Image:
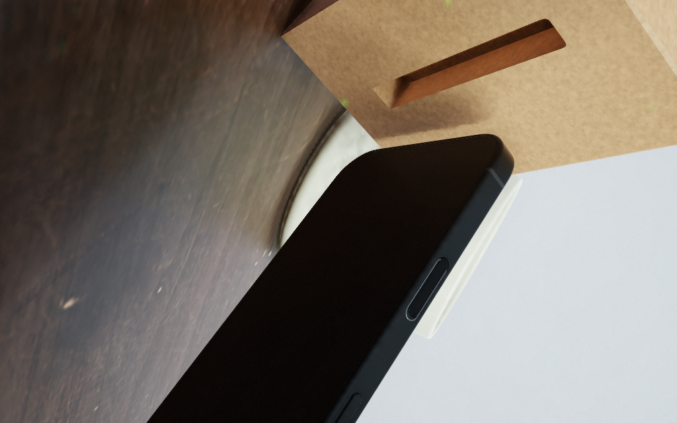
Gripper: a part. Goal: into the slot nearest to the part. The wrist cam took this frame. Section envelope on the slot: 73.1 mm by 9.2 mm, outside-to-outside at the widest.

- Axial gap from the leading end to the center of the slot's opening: 8.4 mm
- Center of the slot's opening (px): (456, 70)
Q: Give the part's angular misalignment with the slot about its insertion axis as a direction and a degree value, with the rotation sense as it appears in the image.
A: clockwise 5 deg
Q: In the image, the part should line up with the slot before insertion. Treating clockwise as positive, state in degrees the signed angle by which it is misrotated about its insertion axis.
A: +5°
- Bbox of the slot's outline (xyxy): [371, 17, 568, 109]
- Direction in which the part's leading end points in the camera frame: [0.54, -0.73, 0.42]
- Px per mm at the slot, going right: 3.6
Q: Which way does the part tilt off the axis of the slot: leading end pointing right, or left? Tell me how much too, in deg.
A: 0°
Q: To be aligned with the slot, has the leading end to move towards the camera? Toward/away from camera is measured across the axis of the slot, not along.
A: Yes
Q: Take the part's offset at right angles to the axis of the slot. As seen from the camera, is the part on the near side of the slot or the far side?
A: far
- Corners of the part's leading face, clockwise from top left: (366, 149), (496, 129), (511, 149), (379, 165)
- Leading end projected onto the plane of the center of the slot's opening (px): (445, 130)
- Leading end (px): (431, 149)
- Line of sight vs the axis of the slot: 51°
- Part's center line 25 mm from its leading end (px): (390, 208)
